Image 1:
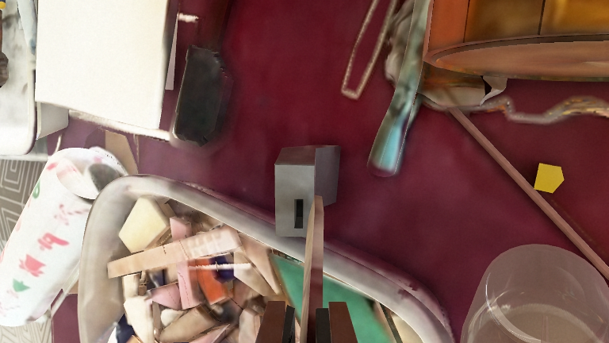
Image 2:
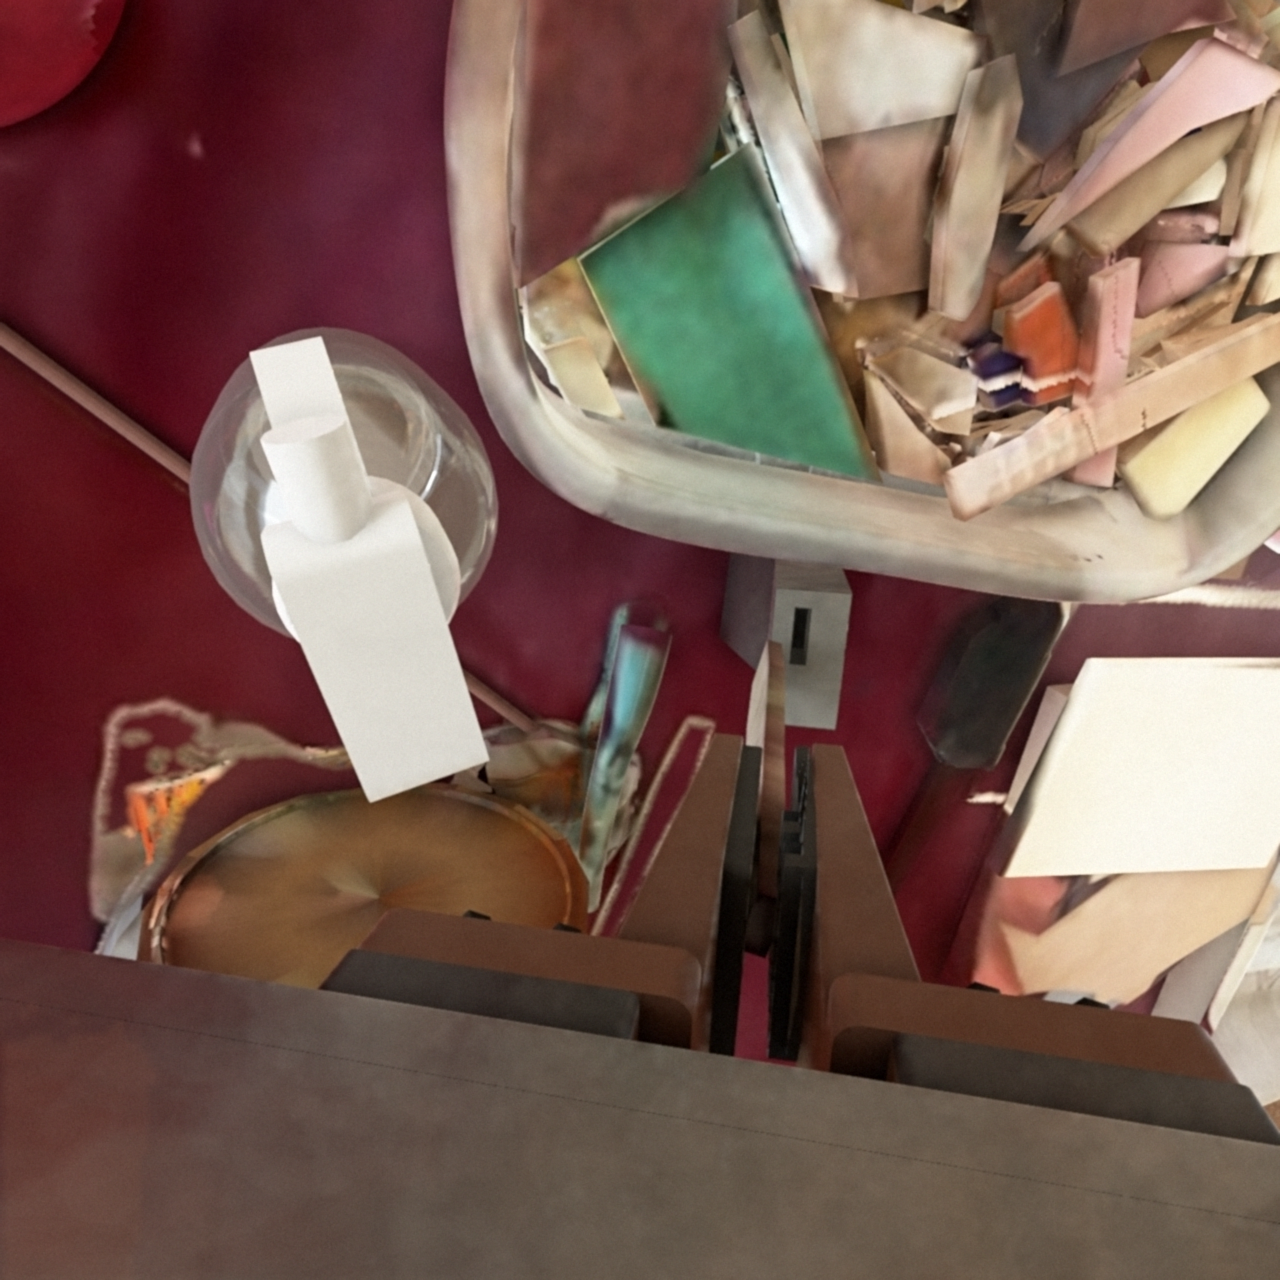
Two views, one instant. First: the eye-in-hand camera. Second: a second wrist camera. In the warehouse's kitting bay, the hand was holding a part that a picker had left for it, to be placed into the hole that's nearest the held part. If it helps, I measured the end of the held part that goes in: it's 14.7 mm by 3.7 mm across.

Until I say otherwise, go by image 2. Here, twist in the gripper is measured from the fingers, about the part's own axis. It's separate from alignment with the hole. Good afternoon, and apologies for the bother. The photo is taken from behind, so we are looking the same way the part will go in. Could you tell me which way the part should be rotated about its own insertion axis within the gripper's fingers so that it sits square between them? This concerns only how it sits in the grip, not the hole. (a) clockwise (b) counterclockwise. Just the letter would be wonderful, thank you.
b
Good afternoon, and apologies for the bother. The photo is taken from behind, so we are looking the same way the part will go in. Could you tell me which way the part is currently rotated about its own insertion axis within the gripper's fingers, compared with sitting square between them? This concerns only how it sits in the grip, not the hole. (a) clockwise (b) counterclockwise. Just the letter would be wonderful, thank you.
a
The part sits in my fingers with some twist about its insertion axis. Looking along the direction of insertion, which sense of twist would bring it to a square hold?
Counterclockwise
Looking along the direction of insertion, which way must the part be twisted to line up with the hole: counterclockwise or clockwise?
counterclockwise
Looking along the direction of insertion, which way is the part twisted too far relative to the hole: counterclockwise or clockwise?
clockwise
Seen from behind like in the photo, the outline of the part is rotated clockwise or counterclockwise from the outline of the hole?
clockwise
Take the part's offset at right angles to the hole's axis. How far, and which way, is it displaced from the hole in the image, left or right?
8.7 mm left
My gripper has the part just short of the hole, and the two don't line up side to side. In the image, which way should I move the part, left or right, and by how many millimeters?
Right, 8.7 mm
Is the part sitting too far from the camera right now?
Yes
